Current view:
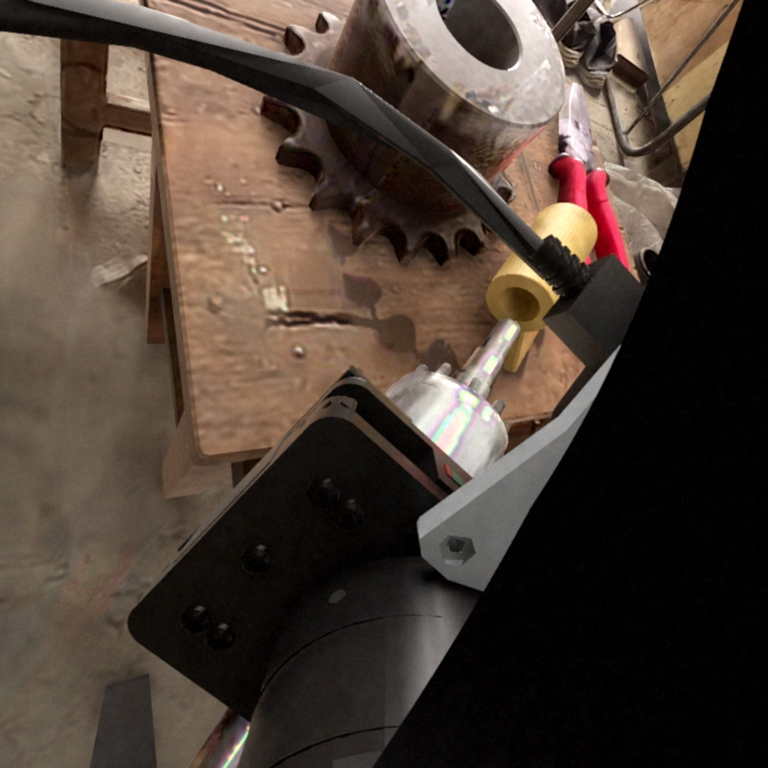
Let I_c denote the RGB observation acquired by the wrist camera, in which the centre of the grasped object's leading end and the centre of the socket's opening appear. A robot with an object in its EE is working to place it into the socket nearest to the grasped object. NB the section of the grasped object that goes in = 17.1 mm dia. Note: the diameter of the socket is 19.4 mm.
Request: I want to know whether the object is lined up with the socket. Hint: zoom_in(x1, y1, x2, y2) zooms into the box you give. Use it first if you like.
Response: zoom_in(380, 250, 570, 440)
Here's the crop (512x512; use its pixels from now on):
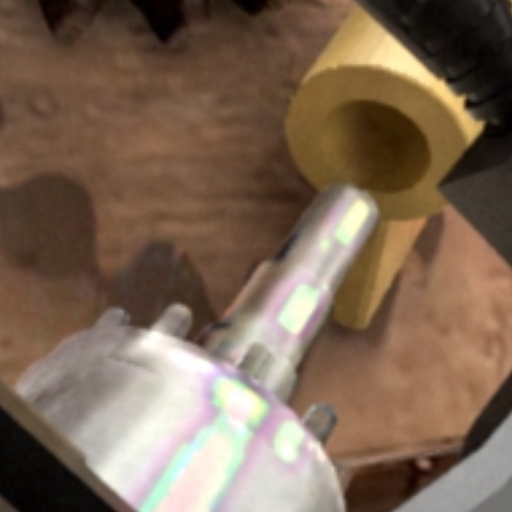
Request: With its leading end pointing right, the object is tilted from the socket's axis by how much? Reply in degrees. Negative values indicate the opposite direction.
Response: +1
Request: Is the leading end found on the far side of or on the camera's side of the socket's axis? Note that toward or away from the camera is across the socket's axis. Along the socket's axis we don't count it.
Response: Far side
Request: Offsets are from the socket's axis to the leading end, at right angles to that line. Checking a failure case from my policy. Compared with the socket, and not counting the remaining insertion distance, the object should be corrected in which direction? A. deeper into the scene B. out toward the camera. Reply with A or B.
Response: B
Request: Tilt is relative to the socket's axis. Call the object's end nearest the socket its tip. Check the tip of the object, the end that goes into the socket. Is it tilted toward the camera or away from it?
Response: Toward the camera
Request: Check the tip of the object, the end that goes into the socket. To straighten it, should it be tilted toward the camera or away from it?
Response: Away from it
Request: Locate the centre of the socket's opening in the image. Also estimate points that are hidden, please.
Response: (374, 147)
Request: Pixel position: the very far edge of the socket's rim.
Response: (352, 183)
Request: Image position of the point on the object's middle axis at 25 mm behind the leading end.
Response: (284, 305)
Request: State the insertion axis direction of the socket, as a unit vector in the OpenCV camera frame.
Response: [0.53, -0.69, 0.49]
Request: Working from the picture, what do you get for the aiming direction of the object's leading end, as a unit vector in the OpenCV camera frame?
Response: [0.55, -0.71, 0.44]
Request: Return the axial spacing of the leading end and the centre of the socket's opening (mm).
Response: 6
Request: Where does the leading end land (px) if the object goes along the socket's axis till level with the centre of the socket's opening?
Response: (363, 185)
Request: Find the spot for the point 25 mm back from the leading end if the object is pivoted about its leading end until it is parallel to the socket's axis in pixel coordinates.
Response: (290, 302)
